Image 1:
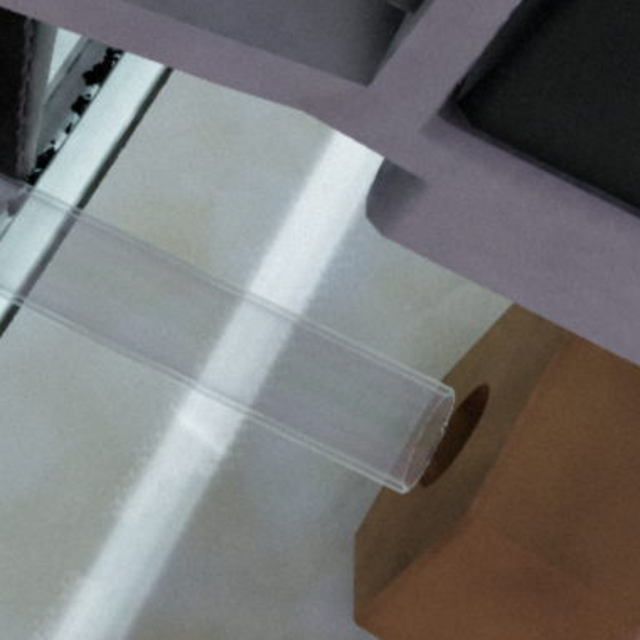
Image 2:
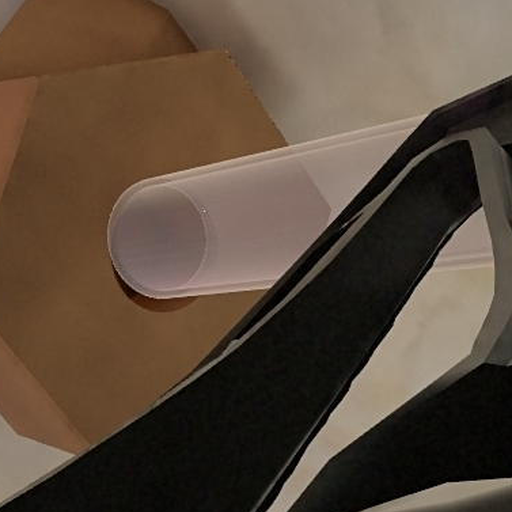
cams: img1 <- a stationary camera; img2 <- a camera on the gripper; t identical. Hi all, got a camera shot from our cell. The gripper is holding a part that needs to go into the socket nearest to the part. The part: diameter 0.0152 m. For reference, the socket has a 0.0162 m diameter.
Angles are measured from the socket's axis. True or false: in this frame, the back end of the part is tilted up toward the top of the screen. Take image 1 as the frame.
False
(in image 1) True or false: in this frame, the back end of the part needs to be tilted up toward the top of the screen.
True
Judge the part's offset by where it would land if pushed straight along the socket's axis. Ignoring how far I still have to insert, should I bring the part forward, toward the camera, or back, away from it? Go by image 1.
I should bring it back.
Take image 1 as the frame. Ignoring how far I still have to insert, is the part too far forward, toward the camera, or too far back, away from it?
It's too far forward.
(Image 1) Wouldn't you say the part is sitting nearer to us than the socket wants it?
Yes
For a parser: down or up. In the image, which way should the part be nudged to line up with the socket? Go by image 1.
up
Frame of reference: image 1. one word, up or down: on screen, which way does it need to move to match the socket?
up
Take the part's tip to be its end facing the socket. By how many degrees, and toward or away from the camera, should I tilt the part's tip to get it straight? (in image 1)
2 degrees, away from the camera.
